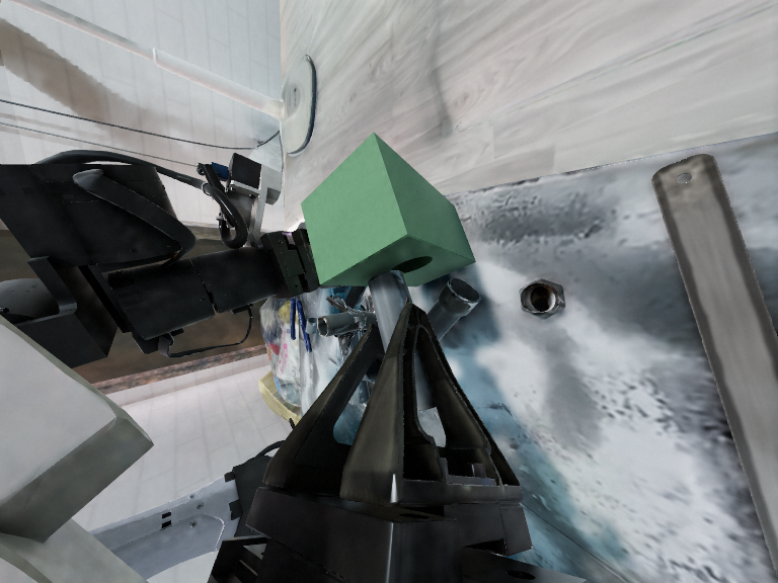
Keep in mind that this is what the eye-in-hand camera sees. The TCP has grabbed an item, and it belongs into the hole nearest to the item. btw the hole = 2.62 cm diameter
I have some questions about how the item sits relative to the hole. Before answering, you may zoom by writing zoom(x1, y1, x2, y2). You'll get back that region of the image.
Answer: zoom(250, 210, 480, 440)
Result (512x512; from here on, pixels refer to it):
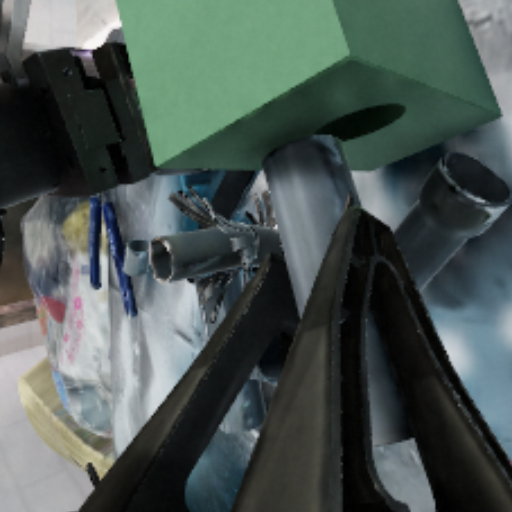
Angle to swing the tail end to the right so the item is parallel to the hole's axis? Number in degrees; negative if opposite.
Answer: 0
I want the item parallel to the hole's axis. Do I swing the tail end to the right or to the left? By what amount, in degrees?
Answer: 0°
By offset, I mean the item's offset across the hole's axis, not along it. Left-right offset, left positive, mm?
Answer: 16.5 mm
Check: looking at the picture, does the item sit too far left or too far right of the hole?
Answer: Too far left
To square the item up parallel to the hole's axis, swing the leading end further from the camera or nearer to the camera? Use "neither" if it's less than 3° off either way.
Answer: nearer
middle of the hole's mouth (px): [358, 125]
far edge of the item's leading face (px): [308, 165]
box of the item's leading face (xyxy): [261, 131, 341, 169]
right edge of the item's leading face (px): [341, 139]
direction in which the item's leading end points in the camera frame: [-0.25, -0.91, 0.33]
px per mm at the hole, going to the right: 3.8
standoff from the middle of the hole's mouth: 2.7 mm
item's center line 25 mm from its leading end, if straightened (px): [328, 242]
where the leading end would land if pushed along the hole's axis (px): [298, 142]
